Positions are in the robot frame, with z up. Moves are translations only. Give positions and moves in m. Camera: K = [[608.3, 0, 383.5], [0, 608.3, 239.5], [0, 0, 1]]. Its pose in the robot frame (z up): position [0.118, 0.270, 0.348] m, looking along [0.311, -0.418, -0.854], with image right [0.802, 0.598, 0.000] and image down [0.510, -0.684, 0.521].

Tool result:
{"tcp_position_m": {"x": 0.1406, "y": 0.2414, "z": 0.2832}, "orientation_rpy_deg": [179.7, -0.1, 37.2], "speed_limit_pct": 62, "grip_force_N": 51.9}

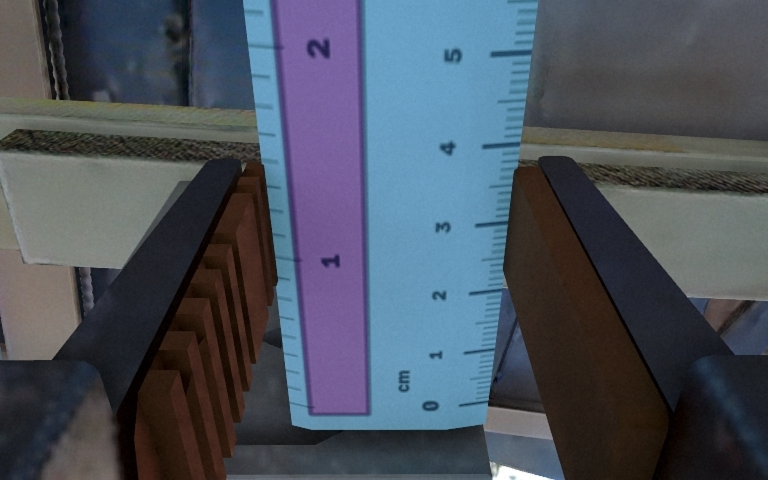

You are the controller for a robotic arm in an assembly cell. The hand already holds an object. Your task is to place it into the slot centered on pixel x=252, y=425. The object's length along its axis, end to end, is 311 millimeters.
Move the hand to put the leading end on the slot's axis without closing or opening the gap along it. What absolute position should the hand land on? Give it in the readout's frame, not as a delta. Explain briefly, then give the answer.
Now at {"x": 0.1406, "y": 0.2414, "z": 0.2832}
Move by {"x": -0.0171, "y": -0.0129, "z": -0.0031}
x: 0.1406 - 0.0171 = 0.1235
y: 0.2414 - 0.0129 = 0.2285
z: 0.2832 - 0.0031 = 0.2801
=> {"x": 0.1235, "y": 0.2285, "z": 0.2801}
